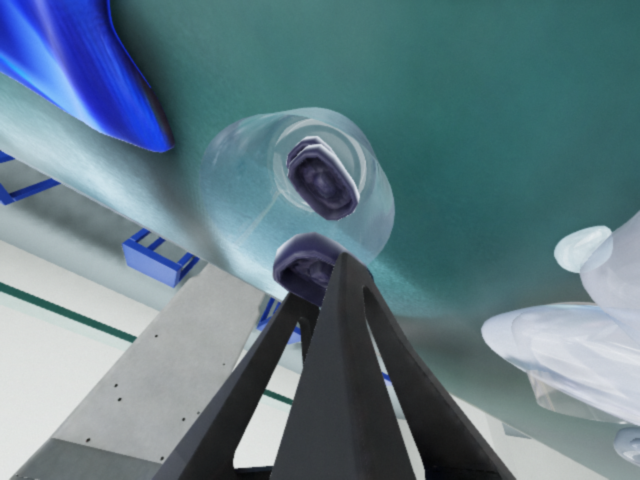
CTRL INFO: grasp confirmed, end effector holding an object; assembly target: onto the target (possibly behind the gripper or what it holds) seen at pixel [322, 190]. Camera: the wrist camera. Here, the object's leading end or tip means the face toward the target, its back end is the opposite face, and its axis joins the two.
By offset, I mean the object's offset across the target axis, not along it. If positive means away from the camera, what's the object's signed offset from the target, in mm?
+9.7 mm

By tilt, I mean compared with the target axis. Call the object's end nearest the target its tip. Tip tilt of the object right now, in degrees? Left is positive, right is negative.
+11°

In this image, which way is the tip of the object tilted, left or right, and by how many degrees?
Left, 11 degrees
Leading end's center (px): (326, 265)
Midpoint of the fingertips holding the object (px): (326, 276)
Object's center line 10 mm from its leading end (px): (326, 282)
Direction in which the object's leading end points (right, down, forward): [0.03, -0.69, 0.72]
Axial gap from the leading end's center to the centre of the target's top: 47.0 mm
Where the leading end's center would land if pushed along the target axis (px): (341, 211)
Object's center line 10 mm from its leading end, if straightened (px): (321, 282)
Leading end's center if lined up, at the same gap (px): (299, 241)
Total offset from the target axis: 18.8 mm
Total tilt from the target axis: 12°
